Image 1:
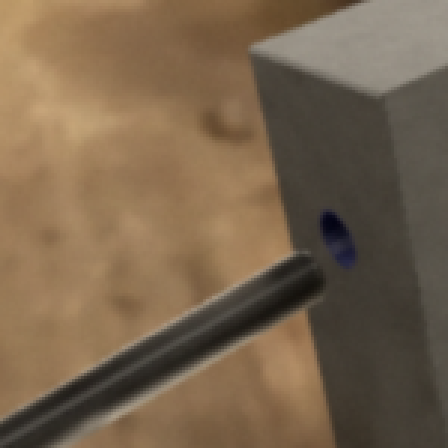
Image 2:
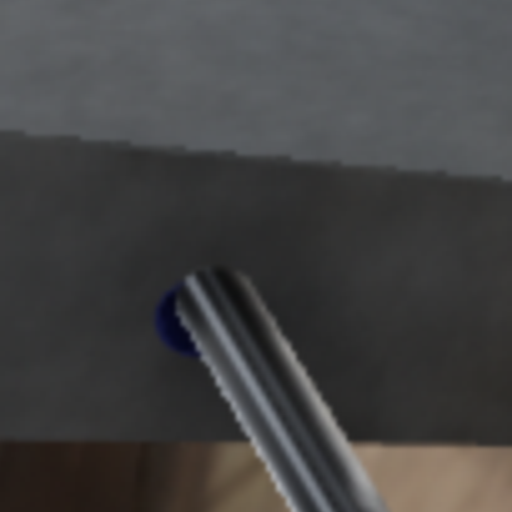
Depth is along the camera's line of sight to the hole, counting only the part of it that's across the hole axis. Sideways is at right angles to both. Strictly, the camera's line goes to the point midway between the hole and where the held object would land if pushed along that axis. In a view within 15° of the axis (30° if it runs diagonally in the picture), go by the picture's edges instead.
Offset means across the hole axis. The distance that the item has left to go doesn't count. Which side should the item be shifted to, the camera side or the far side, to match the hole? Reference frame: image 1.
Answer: The far side, 7 mm.
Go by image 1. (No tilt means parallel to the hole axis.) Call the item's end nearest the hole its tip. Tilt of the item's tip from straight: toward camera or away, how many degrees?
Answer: Toward, 10.8°
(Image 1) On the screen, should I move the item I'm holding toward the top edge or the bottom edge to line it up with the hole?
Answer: top
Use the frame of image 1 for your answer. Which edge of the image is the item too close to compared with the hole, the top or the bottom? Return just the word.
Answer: bottom
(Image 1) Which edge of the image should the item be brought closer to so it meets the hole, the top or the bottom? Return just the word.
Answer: top
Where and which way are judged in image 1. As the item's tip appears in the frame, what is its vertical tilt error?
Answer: Tip tilted up
